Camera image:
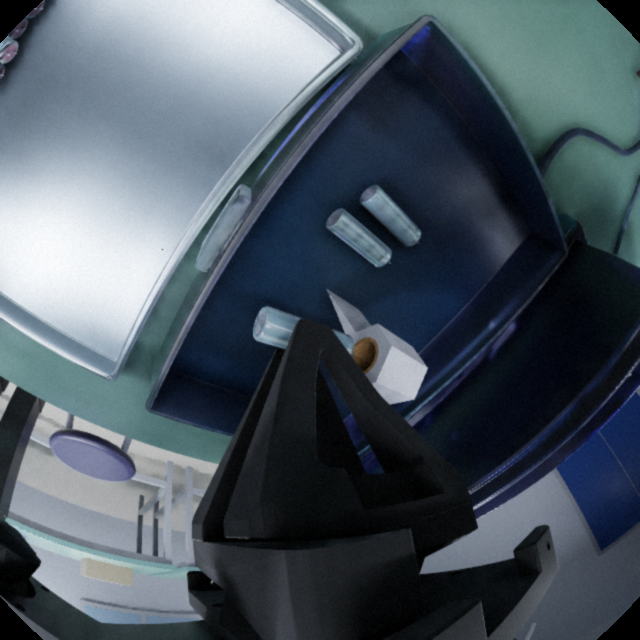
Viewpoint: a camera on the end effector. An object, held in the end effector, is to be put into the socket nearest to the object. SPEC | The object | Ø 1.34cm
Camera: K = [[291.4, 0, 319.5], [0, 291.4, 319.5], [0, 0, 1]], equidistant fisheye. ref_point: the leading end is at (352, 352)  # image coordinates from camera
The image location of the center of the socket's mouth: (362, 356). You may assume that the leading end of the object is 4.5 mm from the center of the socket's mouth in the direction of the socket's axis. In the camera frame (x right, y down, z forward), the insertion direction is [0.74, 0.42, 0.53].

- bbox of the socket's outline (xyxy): [350, 340, 375, 372]
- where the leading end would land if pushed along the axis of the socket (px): (359, 355)

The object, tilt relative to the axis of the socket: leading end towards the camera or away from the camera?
towards

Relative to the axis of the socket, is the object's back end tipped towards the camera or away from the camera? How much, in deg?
3 deg away

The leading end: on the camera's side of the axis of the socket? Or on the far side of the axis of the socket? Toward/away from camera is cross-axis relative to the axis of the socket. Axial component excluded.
far side

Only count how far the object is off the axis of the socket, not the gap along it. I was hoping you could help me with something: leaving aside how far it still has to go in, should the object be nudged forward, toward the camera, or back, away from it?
forward

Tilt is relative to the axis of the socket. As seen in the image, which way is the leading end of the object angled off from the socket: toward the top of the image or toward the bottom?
top

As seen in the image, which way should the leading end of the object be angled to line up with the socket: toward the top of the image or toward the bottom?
bottom
